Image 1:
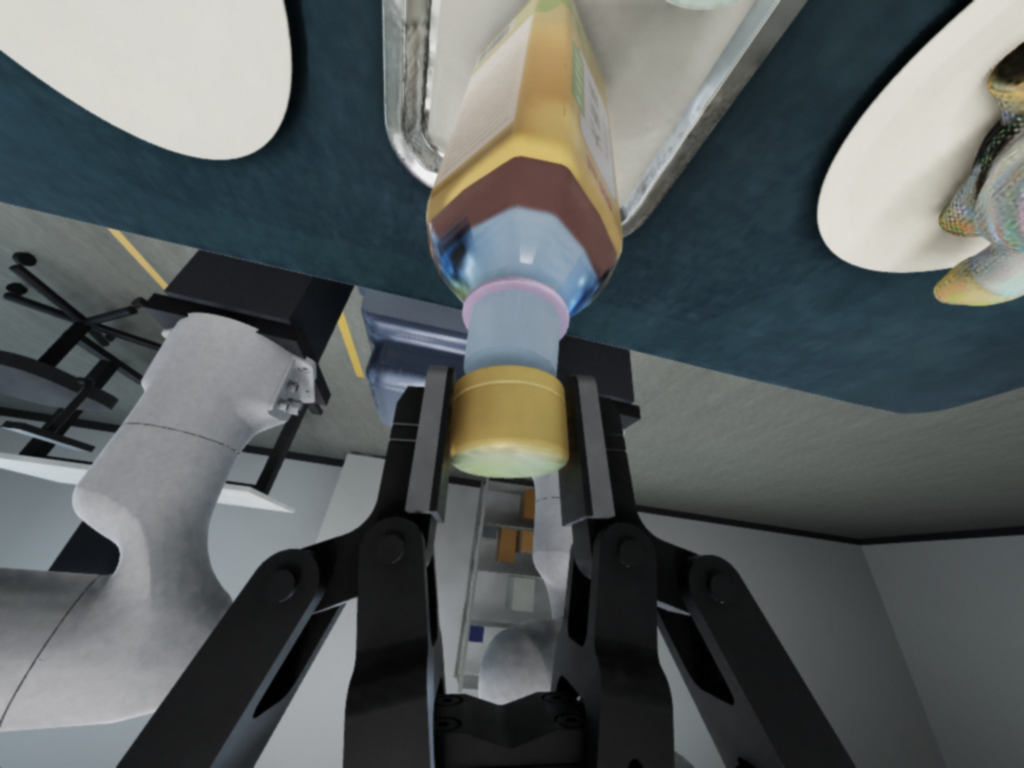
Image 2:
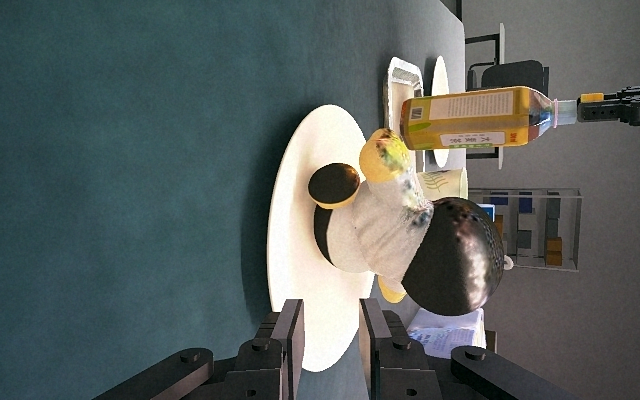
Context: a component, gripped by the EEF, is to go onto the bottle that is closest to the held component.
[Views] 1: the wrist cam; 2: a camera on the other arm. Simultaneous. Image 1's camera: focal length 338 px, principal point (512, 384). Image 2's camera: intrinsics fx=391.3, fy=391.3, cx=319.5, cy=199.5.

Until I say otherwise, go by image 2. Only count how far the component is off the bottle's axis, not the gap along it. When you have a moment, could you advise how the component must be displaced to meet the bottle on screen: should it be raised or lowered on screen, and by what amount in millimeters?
Lowered, 3.2 mm
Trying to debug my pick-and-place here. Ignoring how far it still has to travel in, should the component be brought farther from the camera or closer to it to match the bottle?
Farther
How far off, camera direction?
1.2 mm too close to the camera.
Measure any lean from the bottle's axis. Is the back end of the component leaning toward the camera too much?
Yes
